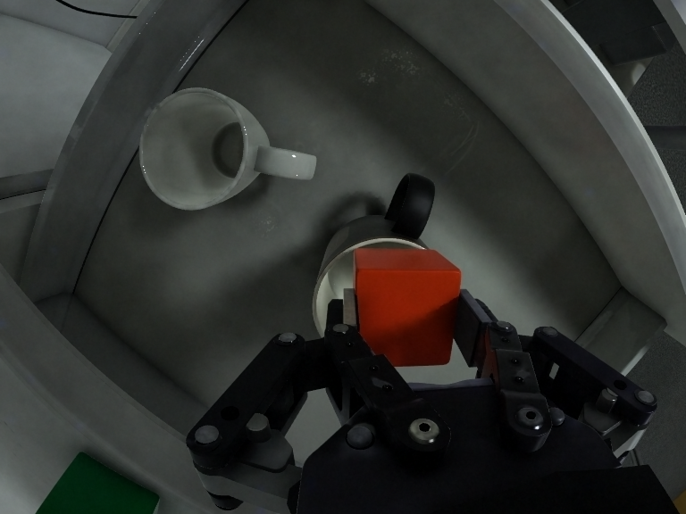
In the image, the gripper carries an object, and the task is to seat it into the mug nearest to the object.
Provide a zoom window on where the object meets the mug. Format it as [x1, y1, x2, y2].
[220, 120, 520, 420]
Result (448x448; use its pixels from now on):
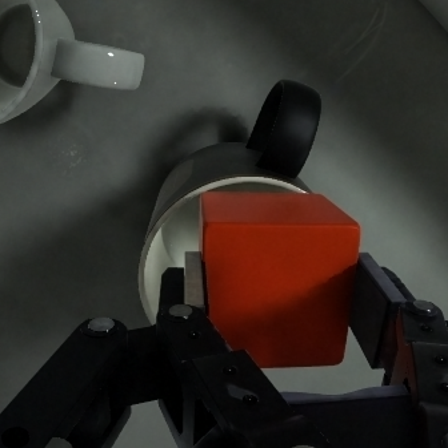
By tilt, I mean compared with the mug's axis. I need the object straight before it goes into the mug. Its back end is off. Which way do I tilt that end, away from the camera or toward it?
Away from the camera.
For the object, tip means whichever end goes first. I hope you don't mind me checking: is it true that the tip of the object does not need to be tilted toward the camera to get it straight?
No
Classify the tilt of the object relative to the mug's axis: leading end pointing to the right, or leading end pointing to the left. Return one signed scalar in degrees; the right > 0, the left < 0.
-2
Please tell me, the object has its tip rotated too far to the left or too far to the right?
Too far to the left.
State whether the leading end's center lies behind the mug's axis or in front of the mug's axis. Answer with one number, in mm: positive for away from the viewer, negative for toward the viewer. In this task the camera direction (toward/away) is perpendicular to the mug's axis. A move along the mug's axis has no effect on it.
-13
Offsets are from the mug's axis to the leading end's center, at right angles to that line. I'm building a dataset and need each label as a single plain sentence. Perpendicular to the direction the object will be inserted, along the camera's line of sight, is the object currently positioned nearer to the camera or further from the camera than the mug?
It is positioned nearer to the camera.
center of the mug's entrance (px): [245, 282]
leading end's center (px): [258, 252]
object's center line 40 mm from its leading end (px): [275, 290]
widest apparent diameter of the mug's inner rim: 202 px
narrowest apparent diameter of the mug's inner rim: 181 px
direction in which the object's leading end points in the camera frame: [0.00, -0.22, 0.98]
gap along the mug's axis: 3 mm
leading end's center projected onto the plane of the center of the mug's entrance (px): [257, 249]
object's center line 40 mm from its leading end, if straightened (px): [274, 297]
